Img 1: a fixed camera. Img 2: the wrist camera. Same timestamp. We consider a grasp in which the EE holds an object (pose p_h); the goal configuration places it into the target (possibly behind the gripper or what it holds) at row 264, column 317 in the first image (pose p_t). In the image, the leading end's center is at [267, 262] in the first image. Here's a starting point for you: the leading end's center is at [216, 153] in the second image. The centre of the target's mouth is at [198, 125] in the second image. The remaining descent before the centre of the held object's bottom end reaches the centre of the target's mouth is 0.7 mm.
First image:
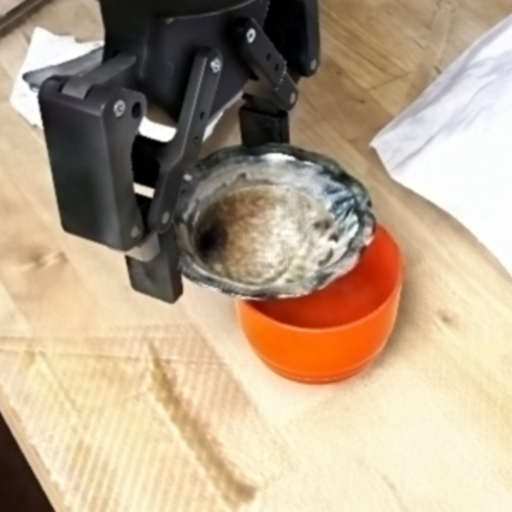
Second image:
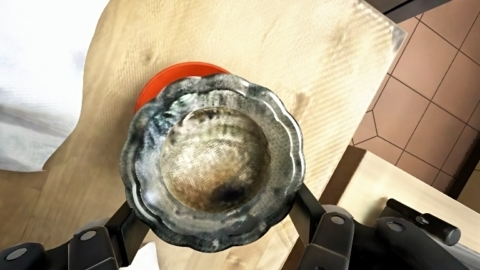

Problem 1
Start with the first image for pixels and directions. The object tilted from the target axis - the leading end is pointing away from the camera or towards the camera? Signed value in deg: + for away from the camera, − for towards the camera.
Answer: 0
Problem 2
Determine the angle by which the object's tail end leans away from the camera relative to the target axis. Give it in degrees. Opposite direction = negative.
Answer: 0
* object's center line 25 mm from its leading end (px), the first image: [267, 220]
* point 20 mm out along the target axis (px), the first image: [317, 231]
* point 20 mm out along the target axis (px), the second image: [196, 129]
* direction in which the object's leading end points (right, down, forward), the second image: [-0.14, -0.14, 0.98]
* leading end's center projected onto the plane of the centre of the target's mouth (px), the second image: [216, 153]
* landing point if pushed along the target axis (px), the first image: [267, 264]
